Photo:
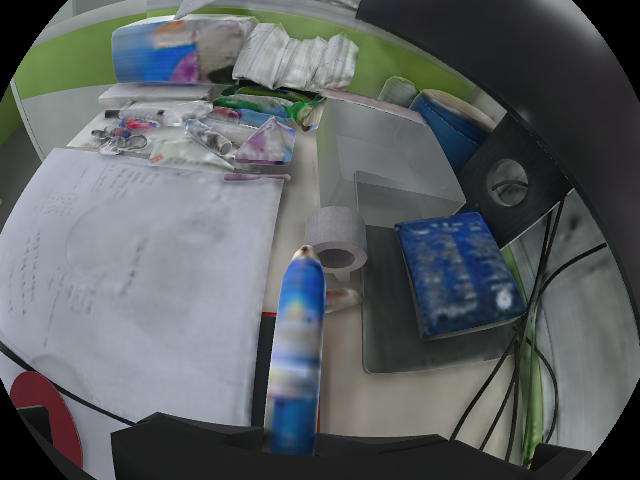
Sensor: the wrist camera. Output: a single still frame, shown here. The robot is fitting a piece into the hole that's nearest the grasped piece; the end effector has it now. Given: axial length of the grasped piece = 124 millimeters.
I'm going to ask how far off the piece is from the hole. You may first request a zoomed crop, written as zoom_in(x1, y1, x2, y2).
zoom_in(150, 180, 400, 430)
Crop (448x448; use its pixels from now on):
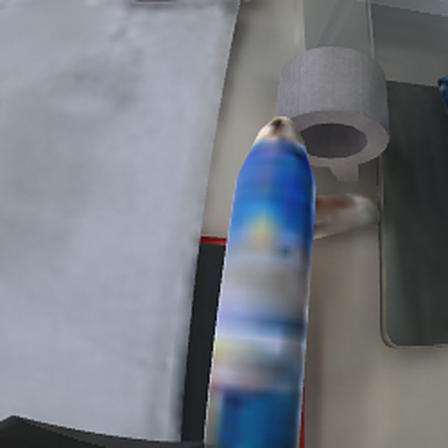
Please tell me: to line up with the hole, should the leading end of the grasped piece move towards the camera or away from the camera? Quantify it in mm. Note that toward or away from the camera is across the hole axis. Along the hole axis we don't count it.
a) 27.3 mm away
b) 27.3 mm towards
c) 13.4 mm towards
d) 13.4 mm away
d
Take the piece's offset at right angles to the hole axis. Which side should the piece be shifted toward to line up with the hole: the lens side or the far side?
the far side
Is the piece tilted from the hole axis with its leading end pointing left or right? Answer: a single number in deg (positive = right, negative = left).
1
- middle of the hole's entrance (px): (331, 142)
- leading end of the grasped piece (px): (282, 121)
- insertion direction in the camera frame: [0.05, -0.83, 0.56]
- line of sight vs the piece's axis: 58°
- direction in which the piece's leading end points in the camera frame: [0.07, -0.83, 0.56]
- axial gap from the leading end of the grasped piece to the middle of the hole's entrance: 0.8 mm
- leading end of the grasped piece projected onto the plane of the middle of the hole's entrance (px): (282, 119)
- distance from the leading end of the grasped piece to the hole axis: 21.6 mm
